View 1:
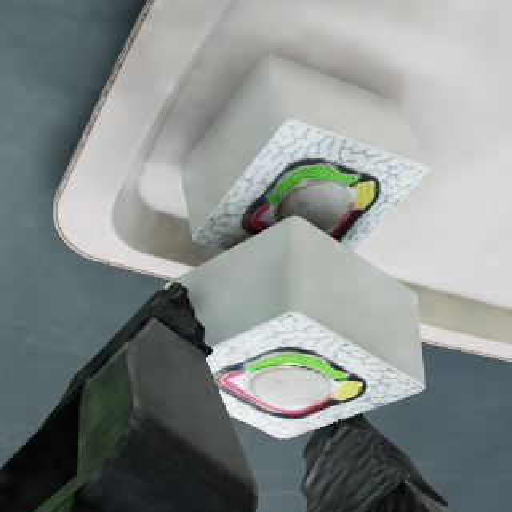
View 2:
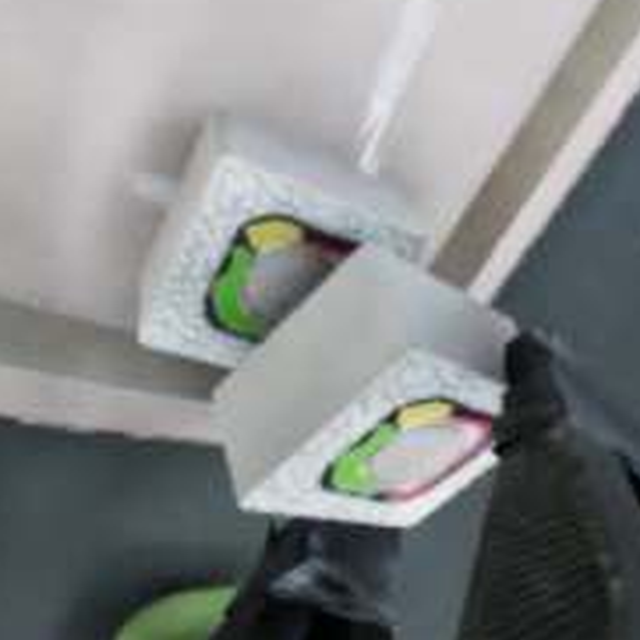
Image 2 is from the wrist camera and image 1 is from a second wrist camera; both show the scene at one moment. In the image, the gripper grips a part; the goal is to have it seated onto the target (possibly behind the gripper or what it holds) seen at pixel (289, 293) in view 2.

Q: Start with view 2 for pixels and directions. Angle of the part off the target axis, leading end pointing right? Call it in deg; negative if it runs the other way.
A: -3
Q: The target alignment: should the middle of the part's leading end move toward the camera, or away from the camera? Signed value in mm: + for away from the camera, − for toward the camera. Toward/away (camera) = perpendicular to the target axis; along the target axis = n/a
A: -8.0
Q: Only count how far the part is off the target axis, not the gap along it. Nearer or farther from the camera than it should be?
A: farther
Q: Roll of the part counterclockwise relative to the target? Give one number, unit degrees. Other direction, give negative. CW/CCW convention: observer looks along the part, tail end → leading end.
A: -12
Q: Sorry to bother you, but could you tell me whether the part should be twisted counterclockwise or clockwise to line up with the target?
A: Counterclockwise
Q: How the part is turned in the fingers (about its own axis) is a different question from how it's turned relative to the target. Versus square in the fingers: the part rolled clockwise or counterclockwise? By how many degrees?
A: Clockwise, 5°
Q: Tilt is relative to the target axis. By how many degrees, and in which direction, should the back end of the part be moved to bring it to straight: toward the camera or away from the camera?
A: 14°, toward the camera
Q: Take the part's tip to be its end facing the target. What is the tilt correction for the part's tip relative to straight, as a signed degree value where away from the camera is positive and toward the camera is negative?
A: +14°
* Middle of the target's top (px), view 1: [311, 207]
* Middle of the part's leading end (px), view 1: [289, 287]
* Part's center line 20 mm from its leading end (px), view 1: [288, 378]
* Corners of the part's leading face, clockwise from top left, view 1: [161, 282], [295, 209], [420, 292], [284, 350]
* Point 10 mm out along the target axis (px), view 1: [323, 244]
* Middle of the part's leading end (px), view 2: [370, 352]
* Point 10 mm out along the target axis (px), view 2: [297, 327]
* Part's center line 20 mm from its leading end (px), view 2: [409, 450]
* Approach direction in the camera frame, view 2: [-0.33, -0.60, 0.73]
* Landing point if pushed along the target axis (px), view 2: [357, 315]
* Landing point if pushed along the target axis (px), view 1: [277, 246]
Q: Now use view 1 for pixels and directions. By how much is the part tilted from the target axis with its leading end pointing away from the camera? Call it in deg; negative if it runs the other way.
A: -2
